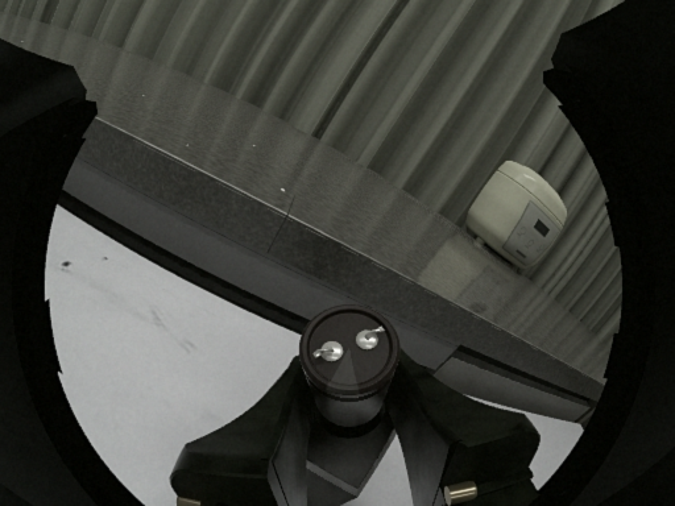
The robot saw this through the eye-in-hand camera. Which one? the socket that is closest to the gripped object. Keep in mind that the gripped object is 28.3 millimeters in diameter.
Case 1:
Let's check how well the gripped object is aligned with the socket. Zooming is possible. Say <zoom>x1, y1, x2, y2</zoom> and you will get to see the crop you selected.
<zoom>240, 240, 460, 460</zoom>
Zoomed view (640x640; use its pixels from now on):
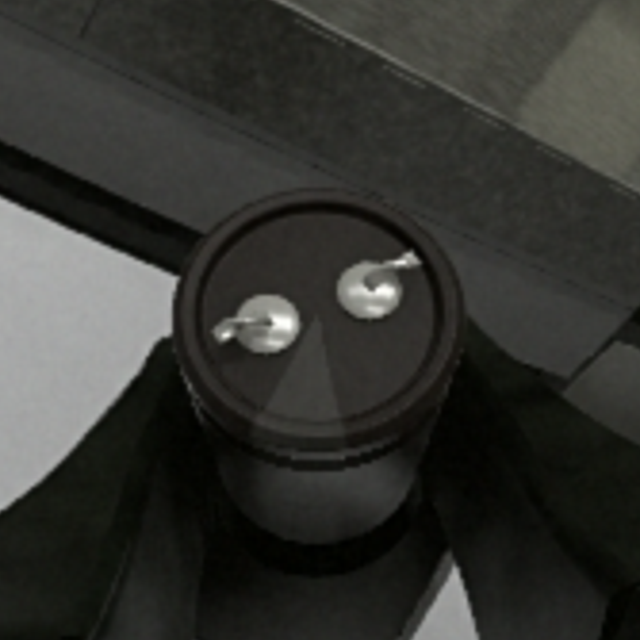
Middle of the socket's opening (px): (318, 481)
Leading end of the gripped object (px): (318, 450)
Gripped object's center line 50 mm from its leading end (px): (318, 302)
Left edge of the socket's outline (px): (214, 487)
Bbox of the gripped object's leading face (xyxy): [218, 361, 416, 544]
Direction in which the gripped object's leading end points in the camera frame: [0.03, 0.67, 0.74]
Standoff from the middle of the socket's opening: 3 mm
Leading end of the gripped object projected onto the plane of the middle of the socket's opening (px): (318, 457)
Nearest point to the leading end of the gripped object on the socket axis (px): (317, 475)
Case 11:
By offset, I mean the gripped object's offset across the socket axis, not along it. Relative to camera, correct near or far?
Near
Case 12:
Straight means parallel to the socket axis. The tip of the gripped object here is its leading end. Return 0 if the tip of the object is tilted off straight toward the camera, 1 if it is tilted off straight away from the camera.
1
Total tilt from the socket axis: 9°
